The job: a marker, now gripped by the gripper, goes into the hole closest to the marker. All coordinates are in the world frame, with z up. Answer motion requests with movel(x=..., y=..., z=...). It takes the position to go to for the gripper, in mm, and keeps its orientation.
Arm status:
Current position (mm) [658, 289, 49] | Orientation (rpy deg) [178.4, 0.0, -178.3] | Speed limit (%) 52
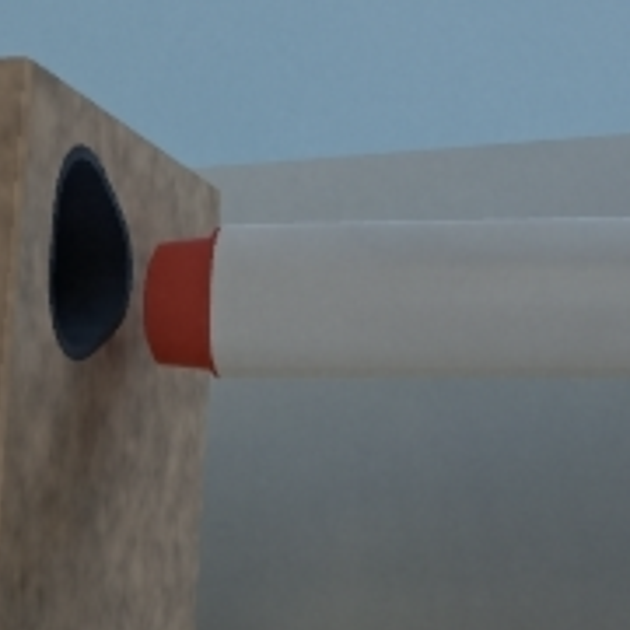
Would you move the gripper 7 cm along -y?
movel(x=658, y=219, z=49)
